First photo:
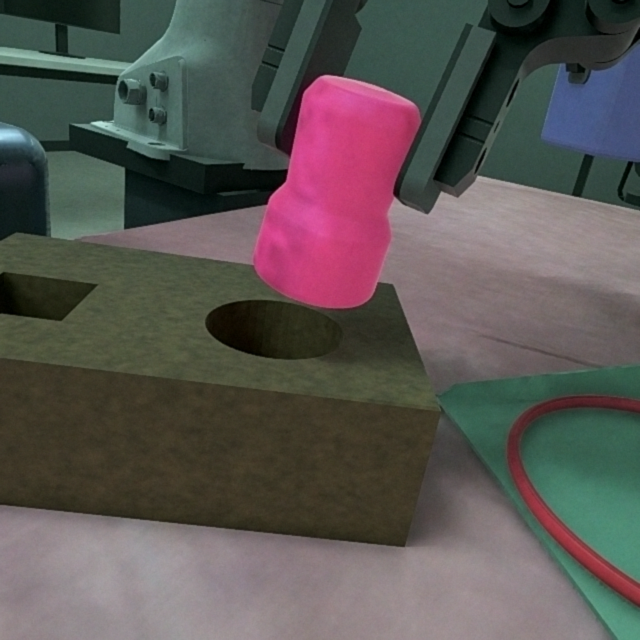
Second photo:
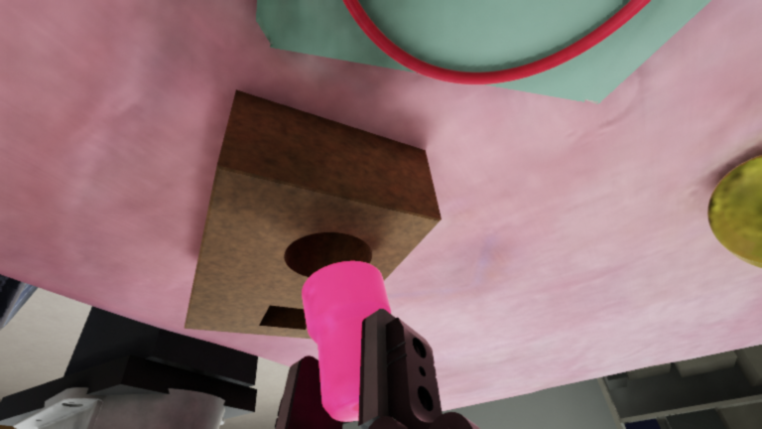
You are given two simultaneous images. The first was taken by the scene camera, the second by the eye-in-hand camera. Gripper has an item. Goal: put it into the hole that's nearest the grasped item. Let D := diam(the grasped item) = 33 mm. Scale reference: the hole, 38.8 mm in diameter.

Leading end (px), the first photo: [312, 278]
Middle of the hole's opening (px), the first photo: [275, 326]
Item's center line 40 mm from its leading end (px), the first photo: [358, 128]
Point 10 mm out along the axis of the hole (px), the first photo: [279, 293]
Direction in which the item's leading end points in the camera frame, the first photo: [-0.27, 0.84, 0.47]
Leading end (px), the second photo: [342, 283]
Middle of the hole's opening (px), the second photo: [328, 257]
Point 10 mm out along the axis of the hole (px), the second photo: [328, 277]
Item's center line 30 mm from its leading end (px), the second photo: [356, 354]
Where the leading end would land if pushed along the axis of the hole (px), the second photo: [341, 249]
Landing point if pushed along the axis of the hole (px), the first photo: [303, 334]

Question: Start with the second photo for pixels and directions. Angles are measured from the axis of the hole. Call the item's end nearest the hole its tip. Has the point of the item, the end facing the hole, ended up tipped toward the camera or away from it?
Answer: Away from it

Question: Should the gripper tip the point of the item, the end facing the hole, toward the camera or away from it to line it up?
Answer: Toward the camera

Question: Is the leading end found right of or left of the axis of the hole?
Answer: Right

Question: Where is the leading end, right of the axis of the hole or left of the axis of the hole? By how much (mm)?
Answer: Right, 5.5 mm

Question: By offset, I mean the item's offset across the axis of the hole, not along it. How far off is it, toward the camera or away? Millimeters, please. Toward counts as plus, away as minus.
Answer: +6.5 mm

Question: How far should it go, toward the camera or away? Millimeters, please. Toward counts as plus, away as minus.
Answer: -6.5 mm

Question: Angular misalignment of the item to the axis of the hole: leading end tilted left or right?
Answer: Left

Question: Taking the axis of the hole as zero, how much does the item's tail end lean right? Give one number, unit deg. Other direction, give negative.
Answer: 8

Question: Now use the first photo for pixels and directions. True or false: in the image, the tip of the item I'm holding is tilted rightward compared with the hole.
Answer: False

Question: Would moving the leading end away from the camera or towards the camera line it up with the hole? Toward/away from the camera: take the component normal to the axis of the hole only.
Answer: Away
